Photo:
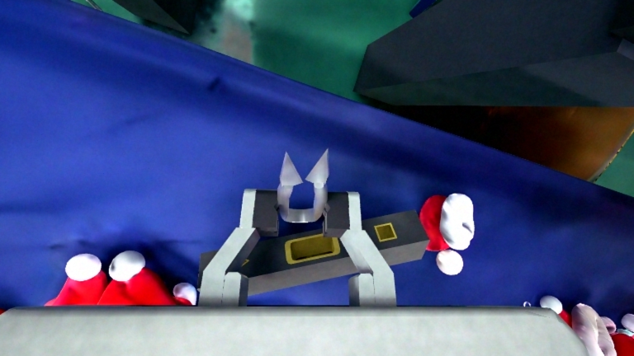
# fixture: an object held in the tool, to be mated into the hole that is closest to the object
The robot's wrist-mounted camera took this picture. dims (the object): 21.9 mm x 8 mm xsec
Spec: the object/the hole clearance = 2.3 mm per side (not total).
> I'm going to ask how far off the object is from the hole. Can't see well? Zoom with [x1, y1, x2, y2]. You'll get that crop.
[160, 80, 380, 300]
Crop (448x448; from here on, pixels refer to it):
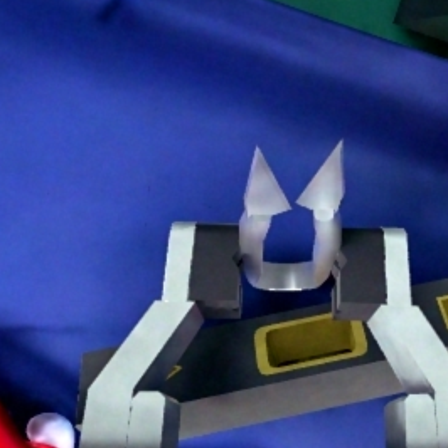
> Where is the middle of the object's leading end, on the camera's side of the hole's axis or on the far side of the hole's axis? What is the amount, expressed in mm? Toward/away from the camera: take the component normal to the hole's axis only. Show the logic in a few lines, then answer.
Leading end at (286, 277), hole at (310, 340)
Gap along the axis ≈ 15.9 mm
Pushed straight in, it lands at (292, 304)
Its miss has a component of 39.9 px away from the camera
Scale that way ≈ 2.92 px/mm
Offset = 39.9 / 2.92 = 13.7 mm
Final answer: 13.7 mm to the far side
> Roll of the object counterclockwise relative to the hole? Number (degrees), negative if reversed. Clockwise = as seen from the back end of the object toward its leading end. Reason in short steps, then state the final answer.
Across its leading end, its midline runs from (268, 277) to (303, 277)
Matched to the hole, that would run from (268, 280) to (303, 274)
So it's rolled about 9° clockwise
Final answer: -9
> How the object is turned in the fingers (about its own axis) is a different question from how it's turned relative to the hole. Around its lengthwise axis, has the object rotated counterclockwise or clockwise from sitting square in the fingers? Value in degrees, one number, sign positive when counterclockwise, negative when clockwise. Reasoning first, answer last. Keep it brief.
Across its leading end, its midline runs from (268, 277) to (303, 277)
Square in the fingers, that would run from (268, 276) to (303, 277)
So it's rolled about 2° counterclockwise
Final answer: 2
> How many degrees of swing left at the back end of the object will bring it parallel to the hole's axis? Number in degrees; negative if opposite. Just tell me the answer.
4
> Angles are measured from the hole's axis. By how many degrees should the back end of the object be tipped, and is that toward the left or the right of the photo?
4°, toward the left.
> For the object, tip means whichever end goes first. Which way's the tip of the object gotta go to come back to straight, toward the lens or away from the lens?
Toward
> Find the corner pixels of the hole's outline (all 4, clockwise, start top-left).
(264, 331), (348, 313), (357, 350), (269, 369)
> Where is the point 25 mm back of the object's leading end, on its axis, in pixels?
(287, 259)
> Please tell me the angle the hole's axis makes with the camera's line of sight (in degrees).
26
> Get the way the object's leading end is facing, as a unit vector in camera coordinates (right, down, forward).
[-0.08, 0.31, 0.95]
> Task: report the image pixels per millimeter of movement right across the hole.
3.3
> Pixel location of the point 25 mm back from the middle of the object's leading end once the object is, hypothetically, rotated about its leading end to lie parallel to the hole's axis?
(273, 226)
